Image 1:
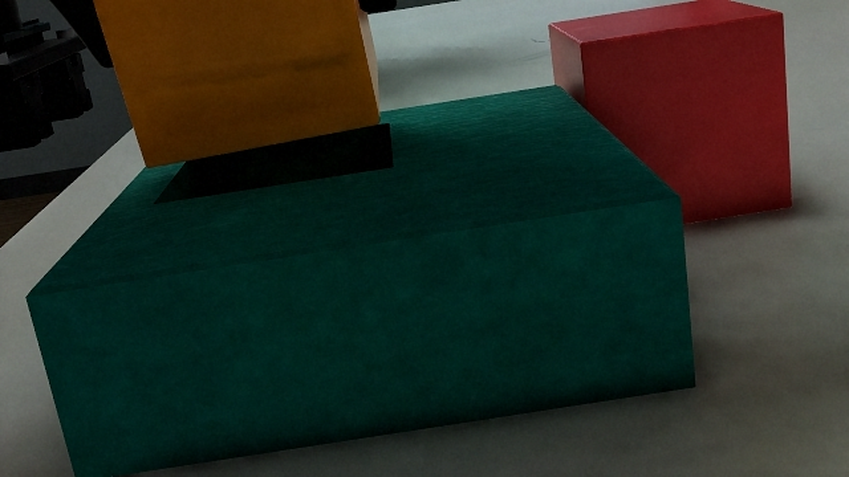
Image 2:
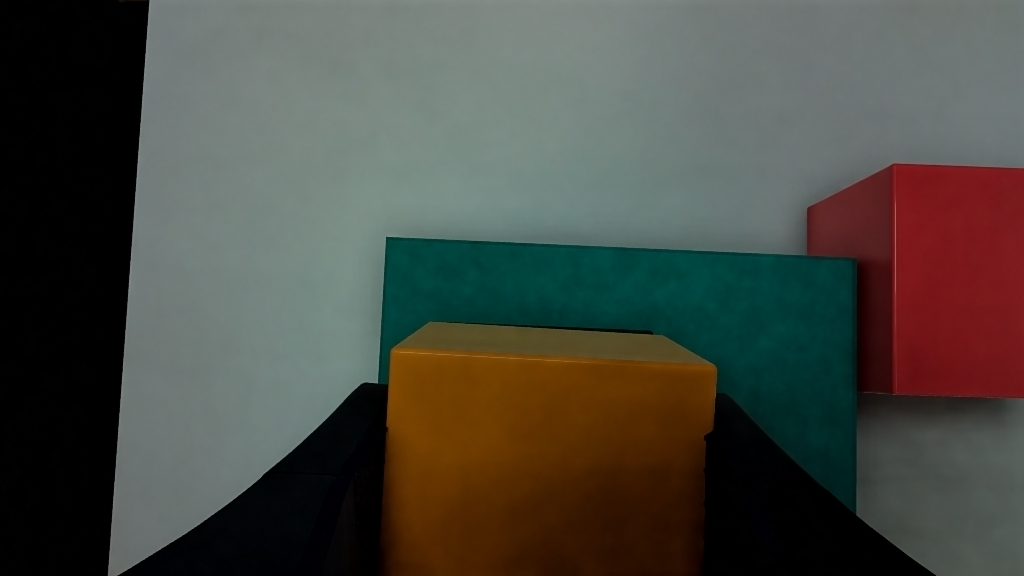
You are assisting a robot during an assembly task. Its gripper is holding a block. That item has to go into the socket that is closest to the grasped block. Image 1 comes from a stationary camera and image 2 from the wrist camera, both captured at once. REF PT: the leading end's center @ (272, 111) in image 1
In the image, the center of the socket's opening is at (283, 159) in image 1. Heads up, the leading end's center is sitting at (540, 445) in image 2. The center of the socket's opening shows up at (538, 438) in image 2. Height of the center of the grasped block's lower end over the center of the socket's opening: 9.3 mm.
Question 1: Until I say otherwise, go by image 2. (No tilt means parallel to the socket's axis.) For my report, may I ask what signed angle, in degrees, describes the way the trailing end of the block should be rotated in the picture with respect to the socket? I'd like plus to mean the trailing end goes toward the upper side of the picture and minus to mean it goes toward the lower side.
+7°

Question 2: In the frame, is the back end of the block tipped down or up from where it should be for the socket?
down

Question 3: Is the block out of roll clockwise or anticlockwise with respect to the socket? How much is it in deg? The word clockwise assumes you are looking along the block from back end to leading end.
1° clockwise

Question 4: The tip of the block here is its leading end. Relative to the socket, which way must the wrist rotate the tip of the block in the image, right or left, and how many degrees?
Left, 3 degrees

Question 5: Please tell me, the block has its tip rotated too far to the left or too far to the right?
Too far to the right.
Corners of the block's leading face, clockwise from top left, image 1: (182, 99), (378, 62), (380, 125), (145, 170)
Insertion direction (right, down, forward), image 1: [0.15, 0.95, 0.29]
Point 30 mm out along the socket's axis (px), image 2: (550, 456)
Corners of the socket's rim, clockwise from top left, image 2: (430, 321), (654, 330), (648, 558), (418, 550)
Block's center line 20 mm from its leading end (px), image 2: (541, 476)
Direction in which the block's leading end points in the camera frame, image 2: [0.02, -0.04, 1.00]
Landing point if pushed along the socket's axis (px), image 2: (537, 440)
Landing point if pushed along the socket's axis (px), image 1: (281, 160)

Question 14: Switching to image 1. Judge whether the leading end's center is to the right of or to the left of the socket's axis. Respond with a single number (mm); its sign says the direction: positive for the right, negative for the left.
-0.3
